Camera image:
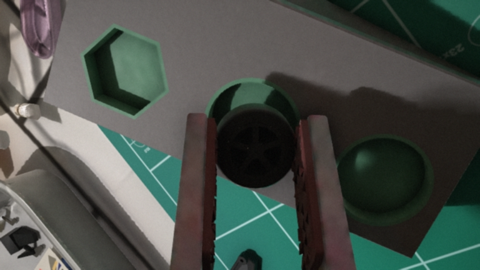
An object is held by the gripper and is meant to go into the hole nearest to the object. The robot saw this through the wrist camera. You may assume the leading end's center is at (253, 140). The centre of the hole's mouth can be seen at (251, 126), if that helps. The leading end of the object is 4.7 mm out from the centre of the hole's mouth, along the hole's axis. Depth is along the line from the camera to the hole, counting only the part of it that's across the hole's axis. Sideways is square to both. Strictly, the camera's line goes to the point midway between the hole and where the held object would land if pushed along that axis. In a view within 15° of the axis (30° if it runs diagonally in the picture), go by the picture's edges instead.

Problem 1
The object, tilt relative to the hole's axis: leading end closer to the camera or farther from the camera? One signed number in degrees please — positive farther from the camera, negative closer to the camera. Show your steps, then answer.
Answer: Leading end at (253, 140)
10 mm back along its center line: (255, 149)
If it were straight, that would be at (248, 151)
The difference has a component of 4.0 px closer to the camera
At about 3.22 px/mm, that's 4.0 / 3.22 = 1.2 mm
Its tail end leans asin(1.2 / 10) = 7° that way, so its leading end points farther from the camera
So: +7
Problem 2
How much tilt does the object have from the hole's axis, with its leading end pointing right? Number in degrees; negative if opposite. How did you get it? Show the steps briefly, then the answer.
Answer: Leading end at (253, 140)
10 mm back along its center line: (255, 149)
If it were straight, that would be at (248, 151)
The difference has a component of 5.4 px right
At about 3.44 px/mm, that's 5.4 / 3.44 = 1.6 mm
Its tail end leans asin(1.6 / 10) = 9° that way, so its leading end points left
So: -9
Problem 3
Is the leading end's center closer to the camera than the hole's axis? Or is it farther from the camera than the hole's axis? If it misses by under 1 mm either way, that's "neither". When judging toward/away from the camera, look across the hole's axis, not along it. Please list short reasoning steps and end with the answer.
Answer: Leading end at (253, 140), hole at (251, 126)
Gap along the axis ≈ 4.7 mm
Pushed straight in, it lands at (255, 136)
Its miss has a component of 7.3 px farther from the camera
Scale that way ≈ 2.97 px/mm
Offset = 7.3 / 2.97 = 2.5 mm
So: Farther
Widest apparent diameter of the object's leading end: 78 px
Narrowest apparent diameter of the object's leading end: 75 px
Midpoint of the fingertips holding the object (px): (255, 135)
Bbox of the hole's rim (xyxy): [207, 82, 297, 168]
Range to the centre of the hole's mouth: 15.0 cm
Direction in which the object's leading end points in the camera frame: [-0.03, -0.25, 0.97]
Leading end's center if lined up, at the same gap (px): (249, 130)
